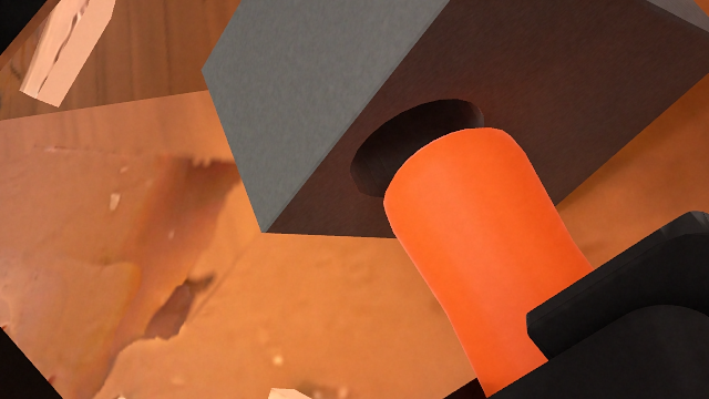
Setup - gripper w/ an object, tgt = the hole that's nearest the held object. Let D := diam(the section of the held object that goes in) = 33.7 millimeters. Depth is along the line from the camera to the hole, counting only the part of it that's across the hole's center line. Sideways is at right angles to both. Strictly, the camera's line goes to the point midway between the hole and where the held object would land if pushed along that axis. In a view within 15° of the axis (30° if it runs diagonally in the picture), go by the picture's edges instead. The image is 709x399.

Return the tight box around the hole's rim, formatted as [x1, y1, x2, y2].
[349, 98, 484, 197]
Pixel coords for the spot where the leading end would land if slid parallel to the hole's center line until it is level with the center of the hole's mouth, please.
(429, 143)
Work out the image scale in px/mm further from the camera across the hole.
2.2
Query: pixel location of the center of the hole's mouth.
(417, 151)
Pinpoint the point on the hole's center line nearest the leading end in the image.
(433, 179)
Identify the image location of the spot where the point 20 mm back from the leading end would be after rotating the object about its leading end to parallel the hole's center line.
(485, 242)
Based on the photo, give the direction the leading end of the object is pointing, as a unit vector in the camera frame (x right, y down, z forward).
[-0.38, -0.77, 0.52]
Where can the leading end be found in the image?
(445, 171)
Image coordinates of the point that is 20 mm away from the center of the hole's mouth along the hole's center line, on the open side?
(454, 218)
